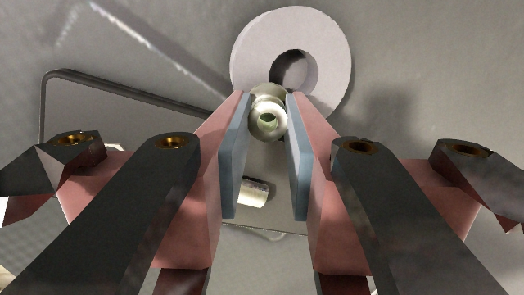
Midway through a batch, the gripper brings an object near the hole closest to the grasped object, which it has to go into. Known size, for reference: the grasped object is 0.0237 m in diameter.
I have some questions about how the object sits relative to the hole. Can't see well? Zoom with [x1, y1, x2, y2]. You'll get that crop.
[150, 0, 350, 200]
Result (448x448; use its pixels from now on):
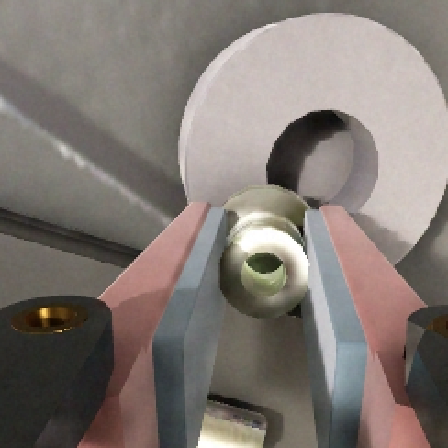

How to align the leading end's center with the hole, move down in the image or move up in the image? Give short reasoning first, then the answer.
Leading end at (265, 240), hole at (323, 171)
Gap along the axis ≈ 2.8 mm
Pushed straight in, it lands at (262, 237)
Its miss has a component of 62.9 px down in the image
Scale that way ≈ 4.56 px/mm
Offset = 62.9 / 4.56 = 13.8 mm
Answer: Up

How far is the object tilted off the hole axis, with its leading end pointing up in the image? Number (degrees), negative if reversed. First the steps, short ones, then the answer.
Leading end at (265, 240)
20 mm back along its center line: (264, 263)
If it were straight, that would be at (285, 272)
The difference has a component of 9.4 px up in the image
At about 5.12 px/mm, that's 9.4 / 5.12 = 1.8 mm
Its rear end leans asin(1.8 / 20) = 5° that way, so its leading end points down in the image
Answer: -5

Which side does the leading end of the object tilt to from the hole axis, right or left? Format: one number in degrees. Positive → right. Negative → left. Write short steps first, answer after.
Leading end at (265, 240)
20 mm back along its center line: (264, 263)
If it were straight, that would be at (285, 272)
The difference has a component of 20.7 px left
At about 5.31 px/mm, that's 20.7 / 5.31 = 3.9 mm
Its rear end leans asin(3.9 / 20) = 11° that way, so its leading end points right
Answer: 11
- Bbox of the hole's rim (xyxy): [266, 109, 378, 228]
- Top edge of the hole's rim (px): (327, 108)
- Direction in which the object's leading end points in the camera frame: [0.03, -0.36, 0.93]
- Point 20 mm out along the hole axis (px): (354, 192)
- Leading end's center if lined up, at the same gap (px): (327, 174)
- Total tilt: 12 degrees
